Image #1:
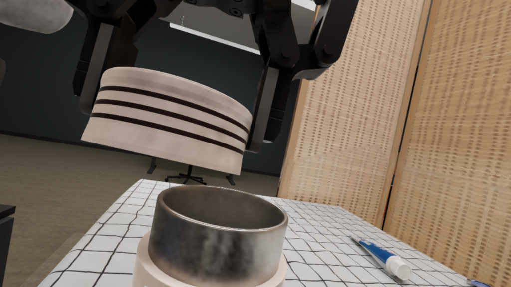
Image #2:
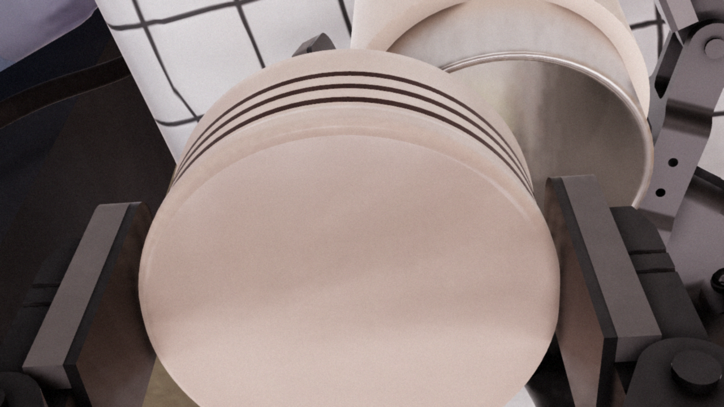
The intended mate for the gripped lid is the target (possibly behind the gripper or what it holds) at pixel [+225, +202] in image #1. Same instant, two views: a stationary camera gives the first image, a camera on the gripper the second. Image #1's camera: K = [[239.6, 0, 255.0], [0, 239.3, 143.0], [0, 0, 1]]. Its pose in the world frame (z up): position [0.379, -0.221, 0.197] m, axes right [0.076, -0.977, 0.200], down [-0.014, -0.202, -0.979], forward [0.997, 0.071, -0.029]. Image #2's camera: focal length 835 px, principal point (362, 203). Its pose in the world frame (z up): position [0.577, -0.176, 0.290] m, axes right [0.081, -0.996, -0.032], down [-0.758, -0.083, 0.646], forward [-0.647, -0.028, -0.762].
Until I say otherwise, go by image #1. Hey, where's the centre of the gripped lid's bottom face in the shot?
(168, 159)
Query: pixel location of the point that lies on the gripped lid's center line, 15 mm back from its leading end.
(177, 126)
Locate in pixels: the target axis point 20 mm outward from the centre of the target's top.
(234, 157)
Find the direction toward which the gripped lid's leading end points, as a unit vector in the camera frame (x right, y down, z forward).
[-0.22, 0.97, -0.14]
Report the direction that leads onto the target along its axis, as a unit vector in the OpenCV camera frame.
[-0.20, 0.98, 0.03]
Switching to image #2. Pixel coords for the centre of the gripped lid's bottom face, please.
(352, 219)
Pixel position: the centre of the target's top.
(503, 179)
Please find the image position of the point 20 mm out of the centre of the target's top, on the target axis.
(515, 253)
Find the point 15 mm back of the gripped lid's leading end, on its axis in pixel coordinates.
(351, 268)
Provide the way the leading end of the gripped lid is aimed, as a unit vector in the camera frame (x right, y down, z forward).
[0.01, -0.51, 0.86]
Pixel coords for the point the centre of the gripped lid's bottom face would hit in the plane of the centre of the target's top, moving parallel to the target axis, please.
(355, 173)
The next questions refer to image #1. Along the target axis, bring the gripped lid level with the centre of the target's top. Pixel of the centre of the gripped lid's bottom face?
(162, 189)
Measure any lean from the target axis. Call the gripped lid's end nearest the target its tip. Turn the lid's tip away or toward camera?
away
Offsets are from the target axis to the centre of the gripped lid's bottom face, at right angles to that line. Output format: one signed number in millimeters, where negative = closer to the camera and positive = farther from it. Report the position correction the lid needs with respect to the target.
-6
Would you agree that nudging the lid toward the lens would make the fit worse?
No
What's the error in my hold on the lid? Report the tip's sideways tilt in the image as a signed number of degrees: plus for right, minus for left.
-3°
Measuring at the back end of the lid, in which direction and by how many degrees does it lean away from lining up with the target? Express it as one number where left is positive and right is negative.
-3°
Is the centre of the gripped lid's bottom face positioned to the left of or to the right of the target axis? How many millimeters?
27 mm left
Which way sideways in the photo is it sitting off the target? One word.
left
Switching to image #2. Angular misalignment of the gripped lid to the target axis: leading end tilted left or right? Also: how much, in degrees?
2 degrees left
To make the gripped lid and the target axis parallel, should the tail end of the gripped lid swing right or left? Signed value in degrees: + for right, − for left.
-2
